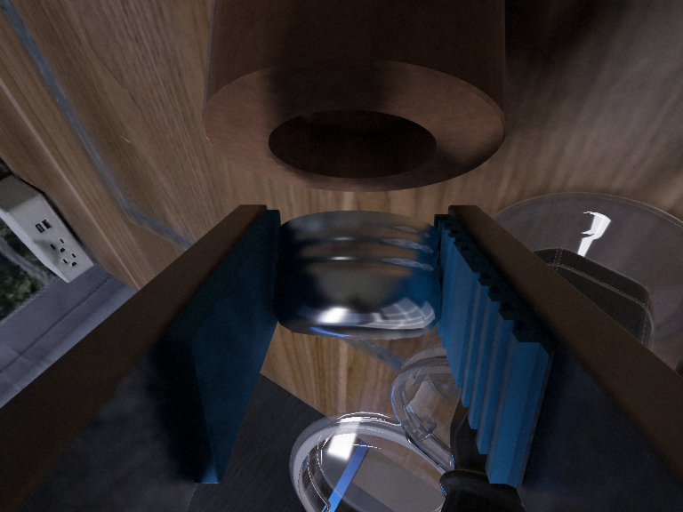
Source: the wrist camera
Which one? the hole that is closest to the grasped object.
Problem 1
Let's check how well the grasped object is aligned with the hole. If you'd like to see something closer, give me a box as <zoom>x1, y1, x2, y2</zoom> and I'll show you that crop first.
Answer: <zoom>210, 80, 530, 400</zoom>
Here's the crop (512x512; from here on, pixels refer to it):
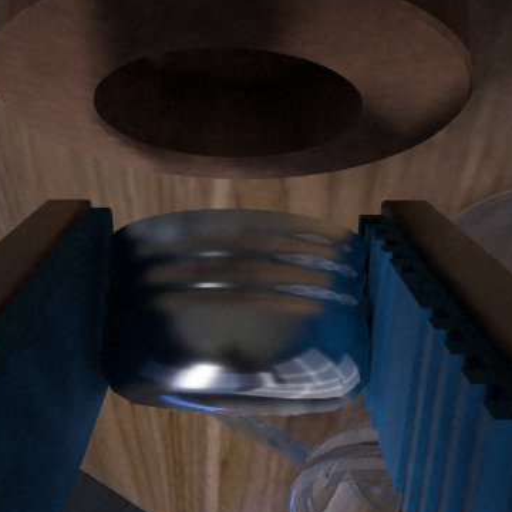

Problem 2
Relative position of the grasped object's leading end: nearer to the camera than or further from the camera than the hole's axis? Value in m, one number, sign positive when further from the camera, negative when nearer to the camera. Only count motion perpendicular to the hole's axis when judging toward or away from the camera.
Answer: 0.0020

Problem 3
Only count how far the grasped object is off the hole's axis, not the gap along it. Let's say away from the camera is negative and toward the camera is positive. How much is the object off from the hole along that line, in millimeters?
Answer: -2.0 mm

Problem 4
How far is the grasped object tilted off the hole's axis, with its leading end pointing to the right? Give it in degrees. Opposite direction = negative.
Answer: 0

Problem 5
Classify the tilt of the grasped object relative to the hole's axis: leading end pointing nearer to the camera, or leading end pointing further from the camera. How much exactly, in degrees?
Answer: Further, 6 degrees

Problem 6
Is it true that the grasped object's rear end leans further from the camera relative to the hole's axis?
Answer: No

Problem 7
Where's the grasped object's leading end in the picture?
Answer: (236, 252)

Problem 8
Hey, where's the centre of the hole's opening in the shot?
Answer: (227, 114)

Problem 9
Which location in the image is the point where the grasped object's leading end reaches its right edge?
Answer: (363, 256)

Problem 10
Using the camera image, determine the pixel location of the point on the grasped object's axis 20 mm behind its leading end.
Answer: (232, 405)

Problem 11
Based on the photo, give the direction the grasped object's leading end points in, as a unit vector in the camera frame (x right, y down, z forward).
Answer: [0.04, -0.97, 0.23]

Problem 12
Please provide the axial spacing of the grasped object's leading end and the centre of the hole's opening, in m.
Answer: 0.0184 m

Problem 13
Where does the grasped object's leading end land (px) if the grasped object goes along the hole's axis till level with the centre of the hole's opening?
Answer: (241, 120)
